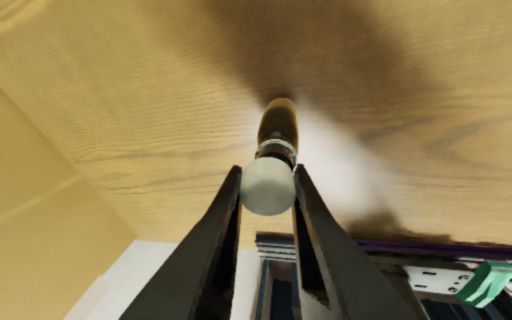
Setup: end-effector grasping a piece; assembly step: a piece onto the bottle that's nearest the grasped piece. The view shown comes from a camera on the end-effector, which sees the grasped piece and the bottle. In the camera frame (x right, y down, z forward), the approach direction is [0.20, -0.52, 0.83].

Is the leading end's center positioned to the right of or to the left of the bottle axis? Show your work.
Leading end at (267, 178), bottle at (273, 169)
Gap along the axis ≈ 8.6 mm
Pushed straight on, it lands at (268, 169)
Its miss has a component of 4.4 px to the left
Scale that way ≈ 1.6 px/mm
Offset = 4.4 / 1.6 = 2.8 mm
Answer: Left
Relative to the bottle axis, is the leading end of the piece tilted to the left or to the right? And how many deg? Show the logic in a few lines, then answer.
Leading end at (267, 178)
10 mm back along its center line: (267, 190)
If it were straight, that would be at (264, 190)
The difference has a component of 2.8 px to the right
At about 1.89 px/mm, that's 2.8 / 1.89 = 1.5 mm
Its back end leans asin(1.5 / 10) = 9° that way, so its leading end points to the left
Answer: Left, 9°
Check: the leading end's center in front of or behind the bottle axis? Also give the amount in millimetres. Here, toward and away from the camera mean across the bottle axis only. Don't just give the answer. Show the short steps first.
Leading end at (267, 178), bottle at (273, 169)
Gap along the axis ≈ 8.6 mm
Pushed straight on, it lands at (268, 169)
Its miss has a component of 1.2 px away from the viewer
Scale that way ≈ 1.29 px/mm
Offset = 1.2 / 1.29 = 0.9 mm
Answer: Behind, 0.9 mm
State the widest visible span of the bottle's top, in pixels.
39 px
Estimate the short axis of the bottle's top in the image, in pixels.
32 px
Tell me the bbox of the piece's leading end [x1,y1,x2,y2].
[242, 156, 292, 196]
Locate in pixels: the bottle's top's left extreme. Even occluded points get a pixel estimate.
(254, 165)
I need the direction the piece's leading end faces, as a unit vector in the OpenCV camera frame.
[0.05, -0.54, 0.84]
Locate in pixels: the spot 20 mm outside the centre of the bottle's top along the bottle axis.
(269, 191)
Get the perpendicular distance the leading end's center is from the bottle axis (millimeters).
2.9 mm
